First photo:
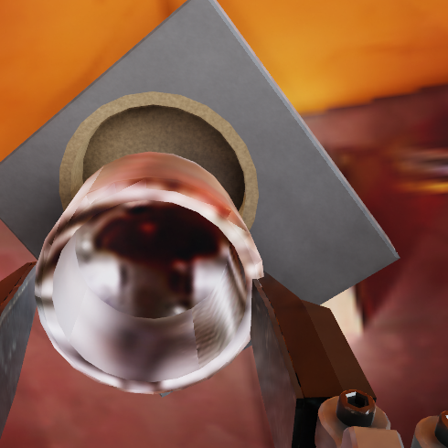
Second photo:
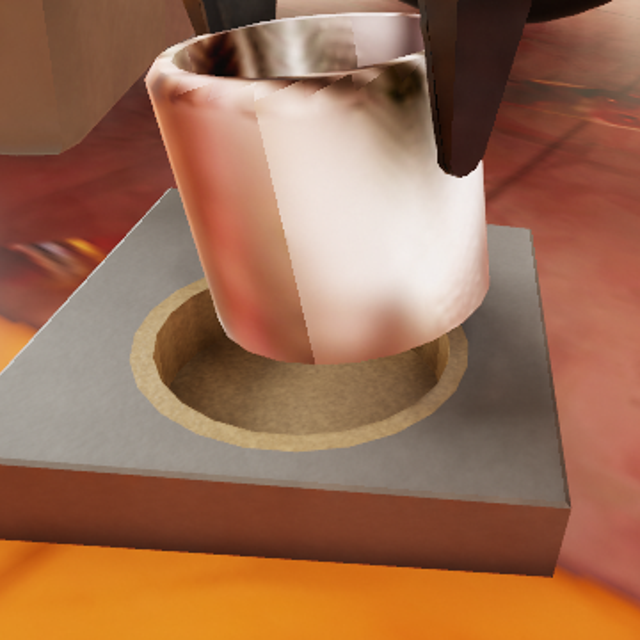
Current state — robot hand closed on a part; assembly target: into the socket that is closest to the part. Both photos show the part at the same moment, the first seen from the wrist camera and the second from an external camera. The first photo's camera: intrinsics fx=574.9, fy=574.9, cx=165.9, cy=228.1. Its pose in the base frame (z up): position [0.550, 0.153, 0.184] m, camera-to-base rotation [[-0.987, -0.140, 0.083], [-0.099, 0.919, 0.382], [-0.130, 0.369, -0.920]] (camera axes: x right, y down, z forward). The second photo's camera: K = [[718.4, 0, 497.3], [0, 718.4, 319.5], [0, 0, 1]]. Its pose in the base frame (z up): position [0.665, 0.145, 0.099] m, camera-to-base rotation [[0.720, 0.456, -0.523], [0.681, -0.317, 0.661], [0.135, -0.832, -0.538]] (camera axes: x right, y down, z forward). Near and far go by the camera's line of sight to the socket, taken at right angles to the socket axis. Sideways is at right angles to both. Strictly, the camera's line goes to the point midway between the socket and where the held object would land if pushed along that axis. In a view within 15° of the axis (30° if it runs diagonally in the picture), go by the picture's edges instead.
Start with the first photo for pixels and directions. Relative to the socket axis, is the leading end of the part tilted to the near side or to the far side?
far side
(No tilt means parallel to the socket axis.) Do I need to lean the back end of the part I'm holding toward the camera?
No.
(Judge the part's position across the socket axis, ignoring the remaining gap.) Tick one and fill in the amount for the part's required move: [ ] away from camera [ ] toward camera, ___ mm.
Toward camera, 11 mm
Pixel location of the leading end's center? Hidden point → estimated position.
(152, 238)
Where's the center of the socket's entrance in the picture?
(156, 193)
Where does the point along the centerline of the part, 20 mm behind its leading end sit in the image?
(152, 259)
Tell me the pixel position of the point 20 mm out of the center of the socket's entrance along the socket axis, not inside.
(146, 216)
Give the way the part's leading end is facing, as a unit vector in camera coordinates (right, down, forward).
[-0.02, -0.26, 0.97]
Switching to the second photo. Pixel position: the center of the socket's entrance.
(309, 337)
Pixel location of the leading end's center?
(357, 284)
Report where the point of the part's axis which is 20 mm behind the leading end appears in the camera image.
(339, 190)
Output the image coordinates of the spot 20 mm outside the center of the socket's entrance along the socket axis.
(308, 245)
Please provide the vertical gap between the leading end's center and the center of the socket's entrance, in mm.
7
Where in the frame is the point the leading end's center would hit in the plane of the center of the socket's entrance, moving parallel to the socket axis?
(356, 316)
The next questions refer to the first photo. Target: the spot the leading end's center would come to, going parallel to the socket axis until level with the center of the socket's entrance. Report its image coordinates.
(156, 229)
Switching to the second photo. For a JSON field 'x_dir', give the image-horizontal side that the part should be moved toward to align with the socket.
left
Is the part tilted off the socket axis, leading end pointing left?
no
